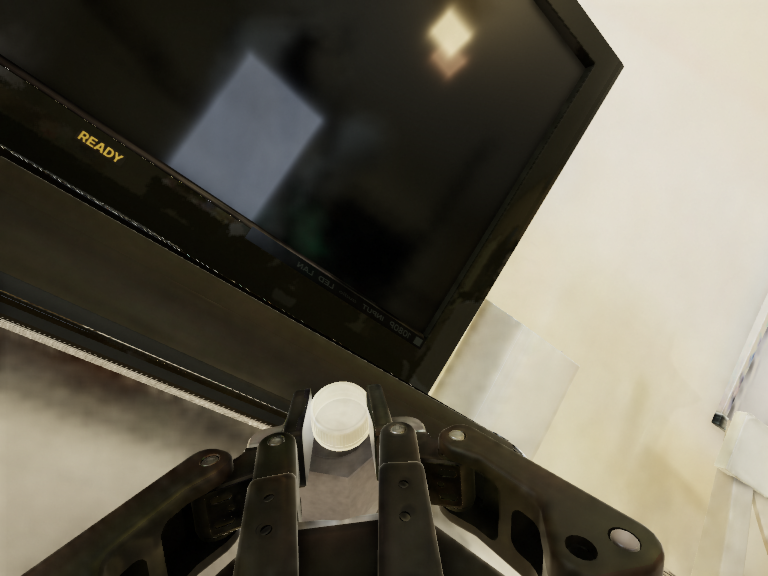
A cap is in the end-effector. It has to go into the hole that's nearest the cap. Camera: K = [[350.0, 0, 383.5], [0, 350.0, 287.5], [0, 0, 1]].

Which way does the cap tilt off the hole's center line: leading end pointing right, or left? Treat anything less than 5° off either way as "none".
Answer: none
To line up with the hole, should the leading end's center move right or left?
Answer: Left
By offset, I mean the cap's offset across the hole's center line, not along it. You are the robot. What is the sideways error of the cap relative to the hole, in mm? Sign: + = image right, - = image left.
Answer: +3 mm
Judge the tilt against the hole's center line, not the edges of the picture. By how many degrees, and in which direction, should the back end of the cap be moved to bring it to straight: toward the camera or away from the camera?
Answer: 18°, away from the camera
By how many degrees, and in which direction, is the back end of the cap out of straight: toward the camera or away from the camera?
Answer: 18°, toward the camera
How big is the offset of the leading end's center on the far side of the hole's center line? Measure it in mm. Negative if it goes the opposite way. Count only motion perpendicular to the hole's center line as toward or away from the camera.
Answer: -2
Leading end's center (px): x=341, y=422
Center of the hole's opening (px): x=335, y=433
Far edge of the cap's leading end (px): x=340, y=397
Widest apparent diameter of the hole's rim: 63 px
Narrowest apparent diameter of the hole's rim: 44 px
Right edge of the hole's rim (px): x=365, y=430
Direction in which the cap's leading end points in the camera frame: [-0.02, 0.79, 0.61]
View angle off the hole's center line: 48°
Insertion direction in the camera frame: [0.00, 0.94, 0.34]
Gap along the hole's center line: 8 mm
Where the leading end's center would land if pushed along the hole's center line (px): x=342, y=436
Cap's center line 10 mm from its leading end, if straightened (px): x=340, y=403
